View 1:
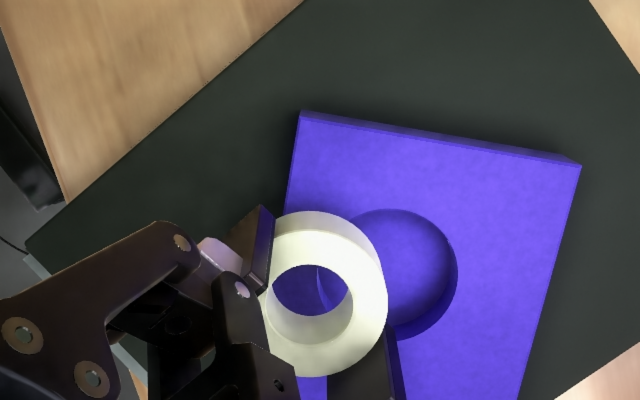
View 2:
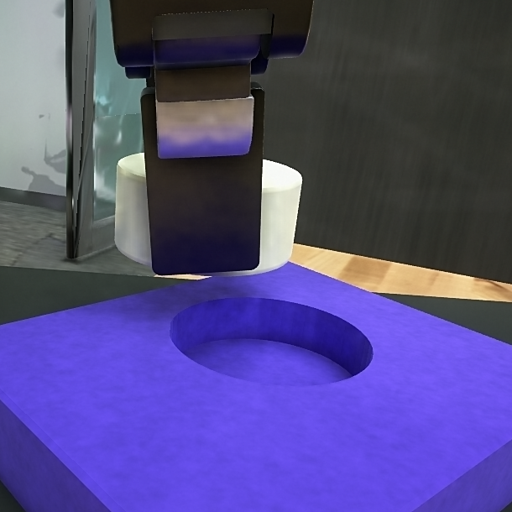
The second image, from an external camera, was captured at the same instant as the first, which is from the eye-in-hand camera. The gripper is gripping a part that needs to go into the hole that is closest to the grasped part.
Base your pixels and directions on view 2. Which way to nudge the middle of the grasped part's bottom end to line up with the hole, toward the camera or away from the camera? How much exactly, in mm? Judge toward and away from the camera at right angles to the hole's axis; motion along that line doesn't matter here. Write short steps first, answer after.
View 2: leading end at (202,247), hole at (269,335)
View 1: leading end at (310,279), hole at (387,277)
Let g be the gap along the axis, d the offset away from view 2's camera, and s the offset to the right in view 2
s ≈ -17.9 mm
In view 2 it looks 19.5 mm out along the axis: 0.91 g + 0.41 d + 0.03 s = 19.5
In view 1 it looks -4.4 mm out along the axis: 0.37 g - 0.87 d - 0.32 s = -4.4
Solving: g = 14.1 mm, d = 17.6 mm
Final answer: 17.6 mm toward
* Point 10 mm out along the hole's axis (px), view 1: (390,288)
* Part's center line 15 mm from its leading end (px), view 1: (309,299)
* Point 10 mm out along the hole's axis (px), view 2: (274,294)
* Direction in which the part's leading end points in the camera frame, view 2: [-0.07, 0.92, 0.38]
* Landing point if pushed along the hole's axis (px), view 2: (198,299)
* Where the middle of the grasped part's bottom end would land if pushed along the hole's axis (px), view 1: (311,263)

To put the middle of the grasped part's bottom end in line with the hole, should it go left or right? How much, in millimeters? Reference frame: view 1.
24.1 mm right

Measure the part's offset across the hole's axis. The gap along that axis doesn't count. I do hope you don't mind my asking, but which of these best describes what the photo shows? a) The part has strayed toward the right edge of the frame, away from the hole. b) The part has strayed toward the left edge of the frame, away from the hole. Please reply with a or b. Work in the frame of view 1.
b
